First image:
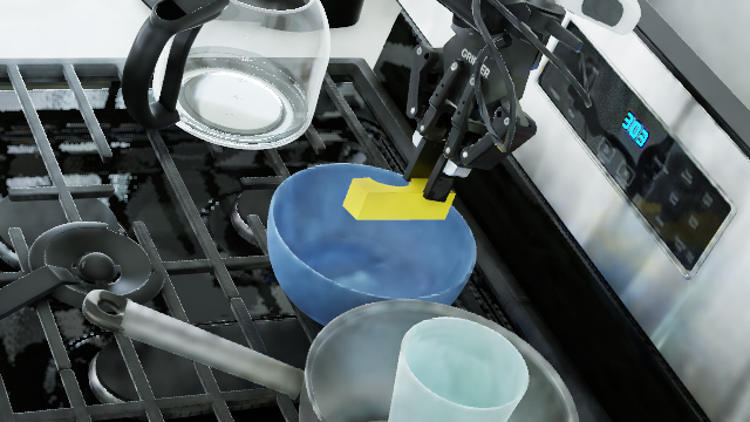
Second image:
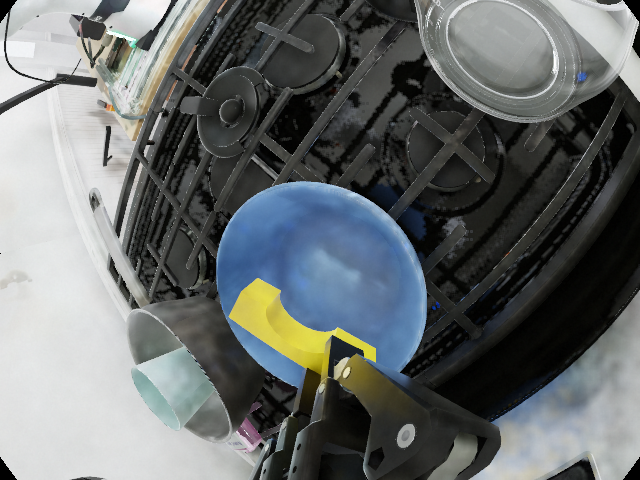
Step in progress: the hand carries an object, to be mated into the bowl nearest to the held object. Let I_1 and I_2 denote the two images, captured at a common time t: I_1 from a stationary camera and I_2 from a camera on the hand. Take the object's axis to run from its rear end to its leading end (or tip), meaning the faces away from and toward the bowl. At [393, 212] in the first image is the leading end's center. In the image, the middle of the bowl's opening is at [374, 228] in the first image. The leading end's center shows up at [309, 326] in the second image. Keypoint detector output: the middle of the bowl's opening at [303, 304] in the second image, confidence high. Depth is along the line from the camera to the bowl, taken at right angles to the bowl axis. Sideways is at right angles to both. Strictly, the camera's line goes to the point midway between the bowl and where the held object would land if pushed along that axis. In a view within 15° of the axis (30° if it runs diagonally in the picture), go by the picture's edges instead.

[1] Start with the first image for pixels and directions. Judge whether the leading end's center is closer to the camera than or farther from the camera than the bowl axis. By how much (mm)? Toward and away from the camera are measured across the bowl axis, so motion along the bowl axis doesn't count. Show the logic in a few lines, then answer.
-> The first image: leading end at [393, 212], bowl at [374, 228]
The second image: leading end at [309, 326], bowl at [303, 304]
Let g be the gap along the axis, d the offset away from the first image's camera, and s the offset to the right in the first image
s ≈ 10.4 mm
In the first image it looks 16.8 mm out along the axis: 0.81 g + 0.59 d = 16.8
In the second image it looks 6.8 mm out along the axis: 0.6 g - 0.7 d + 0.4 s = 6.8
Solving: g = 14.5 mm, d = 8.6 mm
So: farther, 8.6 mm
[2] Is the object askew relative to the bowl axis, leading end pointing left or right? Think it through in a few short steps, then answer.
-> Leading end at [393, 212]
20 mm back along its center line: [402, 190]
If it were straight, that would be at [400, 192]
The difference has a component of 1.2 px right
At about 1.28 px/mm, that's 1.2 / 1.28 = 0.9 mm
Its rear end leans asin(0.9 / 20) = 3° that way, so its leading end points left
So: left
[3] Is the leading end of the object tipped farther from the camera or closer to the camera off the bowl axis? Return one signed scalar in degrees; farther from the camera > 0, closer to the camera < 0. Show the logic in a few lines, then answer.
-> If it were straight, the object would be seen about 55° from end-on
It's seen about 66° from end-on
Its rear end leans 66 - 55 = 11° farther from the camera, so its leading end points closer to the camera
So: -11
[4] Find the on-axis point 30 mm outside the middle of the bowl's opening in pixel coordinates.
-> [384, 198]
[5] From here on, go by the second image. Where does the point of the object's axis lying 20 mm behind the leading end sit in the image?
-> [301, 342]
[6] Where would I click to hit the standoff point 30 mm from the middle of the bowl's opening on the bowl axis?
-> [281, 323]
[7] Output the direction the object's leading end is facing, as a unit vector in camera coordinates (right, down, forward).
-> [0.20, -0.19, 0.96]
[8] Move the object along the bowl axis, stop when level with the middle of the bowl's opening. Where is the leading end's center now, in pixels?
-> [317, 316]
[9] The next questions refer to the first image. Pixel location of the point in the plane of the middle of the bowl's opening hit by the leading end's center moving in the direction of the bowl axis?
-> [388, 226]
